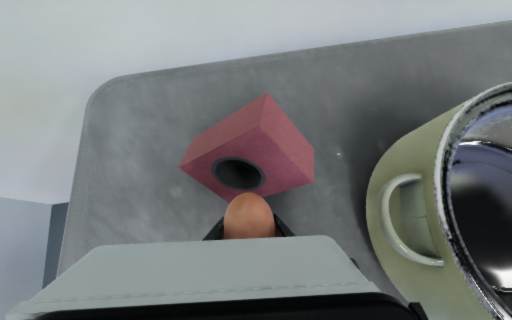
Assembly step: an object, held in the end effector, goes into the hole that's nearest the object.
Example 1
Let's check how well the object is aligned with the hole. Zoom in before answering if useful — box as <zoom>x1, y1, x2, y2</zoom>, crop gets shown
<zoom>180, 130, 320, 270</zoom>
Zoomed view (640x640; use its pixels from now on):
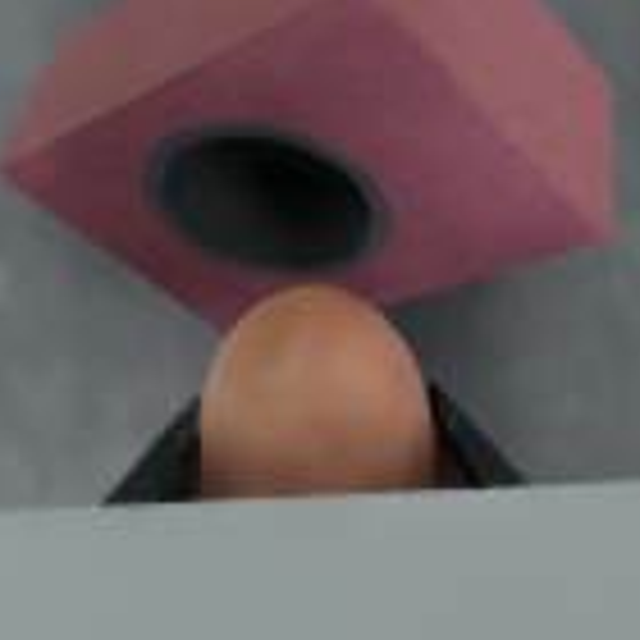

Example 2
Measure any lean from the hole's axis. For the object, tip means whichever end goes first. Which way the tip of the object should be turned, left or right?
It should be turned to the right.

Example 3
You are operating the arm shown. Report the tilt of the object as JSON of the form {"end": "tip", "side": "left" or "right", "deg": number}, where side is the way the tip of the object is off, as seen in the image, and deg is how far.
{"end": "tip", "side": "left", "deg": 14}

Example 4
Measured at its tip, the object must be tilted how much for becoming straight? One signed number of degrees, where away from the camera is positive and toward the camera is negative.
+11°

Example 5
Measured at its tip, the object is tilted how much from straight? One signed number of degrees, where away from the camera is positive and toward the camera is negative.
-11°

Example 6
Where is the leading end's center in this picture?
[310, 290]

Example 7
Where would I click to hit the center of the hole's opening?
[266, 206]

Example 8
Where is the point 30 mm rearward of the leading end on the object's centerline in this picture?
[316, 450]

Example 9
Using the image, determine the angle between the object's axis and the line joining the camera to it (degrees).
71°

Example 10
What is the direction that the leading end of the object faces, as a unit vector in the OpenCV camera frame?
[-0.05, -0.89, 0.46]

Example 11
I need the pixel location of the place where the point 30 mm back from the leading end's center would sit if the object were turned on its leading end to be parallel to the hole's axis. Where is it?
[278, 436]

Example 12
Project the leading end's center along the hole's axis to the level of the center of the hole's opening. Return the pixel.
[325, 221]
